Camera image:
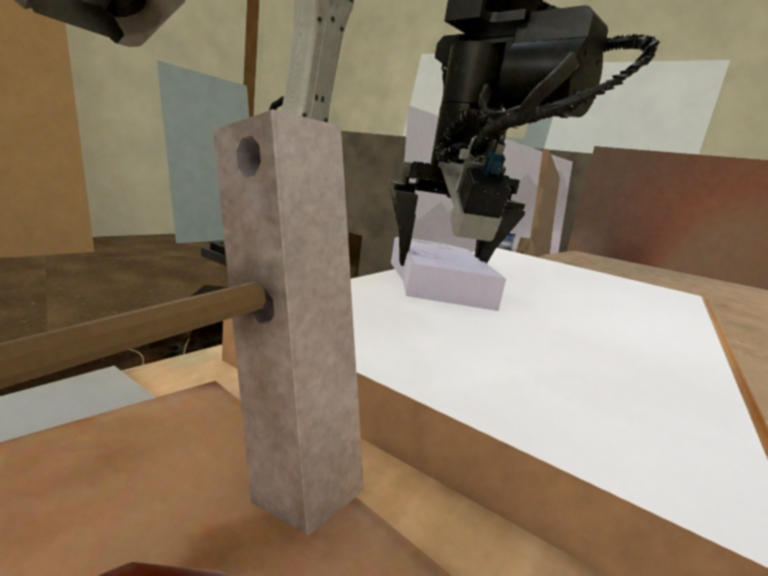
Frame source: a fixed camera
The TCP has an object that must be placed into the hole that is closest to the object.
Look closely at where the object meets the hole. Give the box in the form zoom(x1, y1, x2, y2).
zoom(160, 200, 300, 340)
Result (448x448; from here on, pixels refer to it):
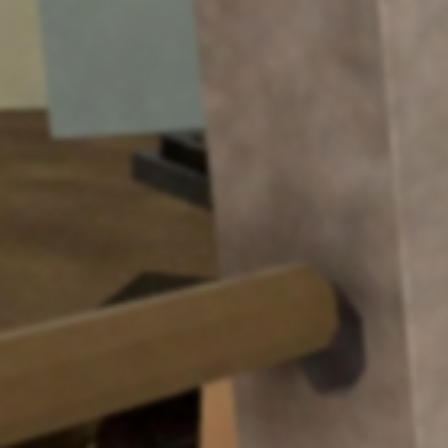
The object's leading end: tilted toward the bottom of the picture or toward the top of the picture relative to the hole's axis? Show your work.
Leading end at (309, 305)
20 mm back along its center line: (119, 356)
If it were straight, that would be at (117, 339)
The difference has a component of 17.9 px toward the bottom of the picture
At about 11.38 px/mm, that's 17.9 / 11.38 = 1.6 mm
Its rear end leans asin(1.6 / 20) = 5° that way, so its leading end points toward the top of the picture
So: up
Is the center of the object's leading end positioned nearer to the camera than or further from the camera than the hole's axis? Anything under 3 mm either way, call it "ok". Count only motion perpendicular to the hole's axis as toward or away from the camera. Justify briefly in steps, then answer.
Leading end at (309, 305), hole at (326, 339)
Gap along the axis ≈ 3.9 mm
Pushed straight in, it lands at (341, 299)
Its miss has a component of 22.5 px nearer to the camera
Scale that way ≈ 5.92 px/mm
Offset = 22.5 / 5.92 = 3.8 mm
So: nearer
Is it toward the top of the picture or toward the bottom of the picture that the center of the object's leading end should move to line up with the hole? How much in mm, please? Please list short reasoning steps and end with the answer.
Leading end at (309, 305), hole at (326, 339)
Gap along the axis ≈ 3.9 mm
Pushed straight in, it lands at (341, 299)
Its miss has a component of 36.4 px toward the top of the picture
Scale that way ≈ 9.73 px/mm
Offset = 36.4 / 9.73 = 3.7 mm
So: 3.7 mm down
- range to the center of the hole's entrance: 14.5 cm
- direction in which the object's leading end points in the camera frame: [0.60, -0.21, 0.77]
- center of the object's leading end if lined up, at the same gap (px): (294, 345)
